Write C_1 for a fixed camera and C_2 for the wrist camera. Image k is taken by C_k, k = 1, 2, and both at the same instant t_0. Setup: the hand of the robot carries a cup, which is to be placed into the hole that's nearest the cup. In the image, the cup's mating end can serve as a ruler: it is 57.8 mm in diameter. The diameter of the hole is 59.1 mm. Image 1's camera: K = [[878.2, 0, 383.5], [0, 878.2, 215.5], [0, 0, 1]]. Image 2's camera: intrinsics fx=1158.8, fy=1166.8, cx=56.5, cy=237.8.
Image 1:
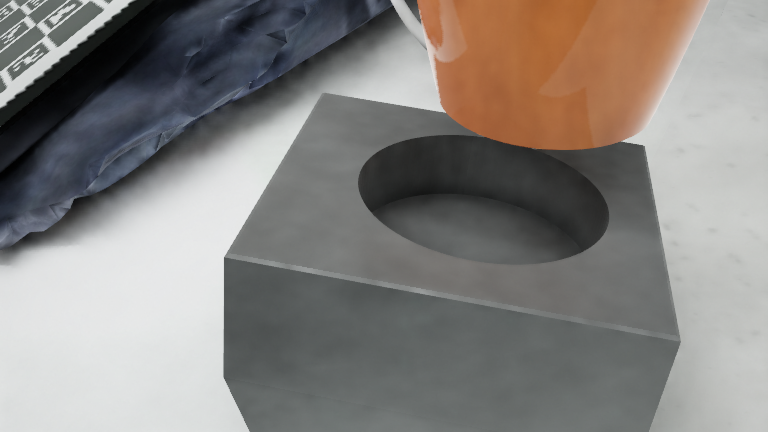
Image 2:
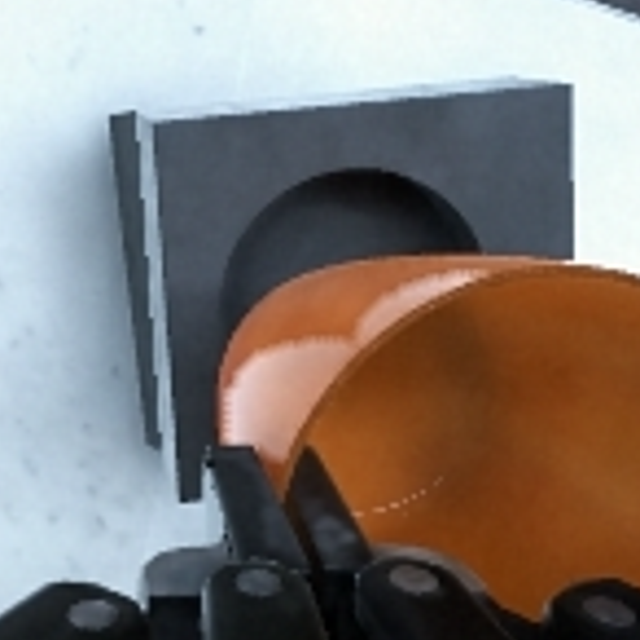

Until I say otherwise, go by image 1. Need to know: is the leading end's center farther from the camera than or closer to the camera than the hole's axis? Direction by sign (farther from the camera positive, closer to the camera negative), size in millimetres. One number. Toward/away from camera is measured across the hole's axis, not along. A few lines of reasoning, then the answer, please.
Image 1: leading end at (543, 103), hole at (483, 192)
Image 2: leading end at (334, 386), hole at (354, 304)
Let g be the gap along the axis, d the offset away from image 1's camera, and s the offset to the right in image 1
s ≈ 9.8 mm
In image 1 it looks 22.8 mm out along the axis: 0.87 g + 0.49 d - 0.01 s = 22.8
In image 2 it looks 15.3 mm across the axis (down is positive): 0.75 d + 0.66 s = 15.3
Solving: g = 19.7 mm, d = 11.8 mm
Answer: 11.8
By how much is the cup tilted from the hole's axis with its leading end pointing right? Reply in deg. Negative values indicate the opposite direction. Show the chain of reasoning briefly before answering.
Leading end at (543, 103)
20 mm back along its center line: (553, 21)
If it were straight, that would be at (561, 21)
The difference has a component of 7.9 px left
At about 4.56 px/mm, that's 7.9 / 4.56 = 1.7 mm
Its tail end leans asin(1.7 / 20) = 5° that way, so its leading end points right
Answer: 5
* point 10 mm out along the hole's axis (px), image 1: (490, 154)
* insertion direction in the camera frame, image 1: [-0.10, 0.85, 0.52]
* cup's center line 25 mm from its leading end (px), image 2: (384, 425)
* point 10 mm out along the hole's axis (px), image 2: (368, 315)
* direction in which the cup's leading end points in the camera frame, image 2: [-0.12, -0.16, 0.98]
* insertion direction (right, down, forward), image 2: [-0.04, -0.18, 0.98]
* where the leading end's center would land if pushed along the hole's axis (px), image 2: (310, 359)
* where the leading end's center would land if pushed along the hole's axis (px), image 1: (528, 177)
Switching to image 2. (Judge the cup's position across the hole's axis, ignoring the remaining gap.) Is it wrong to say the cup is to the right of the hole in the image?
Yes
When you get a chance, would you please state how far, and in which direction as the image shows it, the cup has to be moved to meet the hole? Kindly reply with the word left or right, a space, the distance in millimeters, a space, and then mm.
right 9.3 mm
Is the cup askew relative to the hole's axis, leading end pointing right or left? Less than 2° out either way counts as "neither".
left
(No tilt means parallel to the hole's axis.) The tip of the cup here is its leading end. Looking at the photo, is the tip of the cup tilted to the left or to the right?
To the left.
